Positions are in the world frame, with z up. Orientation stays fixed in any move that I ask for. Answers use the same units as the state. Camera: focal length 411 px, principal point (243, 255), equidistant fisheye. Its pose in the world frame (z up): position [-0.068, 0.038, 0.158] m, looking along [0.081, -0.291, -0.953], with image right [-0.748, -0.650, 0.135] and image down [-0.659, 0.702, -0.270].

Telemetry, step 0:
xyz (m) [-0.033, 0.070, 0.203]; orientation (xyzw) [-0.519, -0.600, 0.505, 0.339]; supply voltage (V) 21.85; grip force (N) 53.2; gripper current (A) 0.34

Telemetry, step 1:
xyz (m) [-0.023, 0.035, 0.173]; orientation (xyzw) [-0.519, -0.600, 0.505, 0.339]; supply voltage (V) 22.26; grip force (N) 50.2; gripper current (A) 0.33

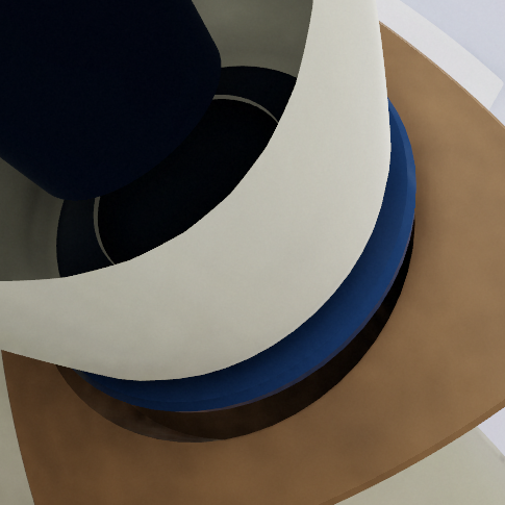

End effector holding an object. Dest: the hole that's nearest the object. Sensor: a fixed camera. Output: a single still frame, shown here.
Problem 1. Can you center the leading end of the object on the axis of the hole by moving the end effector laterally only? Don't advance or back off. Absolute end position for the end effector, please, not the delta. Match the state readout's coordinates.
[-0.023, 0.038, 0.172]
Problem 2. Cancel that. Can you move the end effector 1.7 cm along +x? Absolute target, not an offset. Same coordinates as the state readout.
[-0.006, 0.035, 0.173]
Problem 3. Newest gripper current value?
0.33 A
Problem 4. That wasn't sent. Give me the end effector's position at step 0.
[-0.033, 0.070, 0.203]
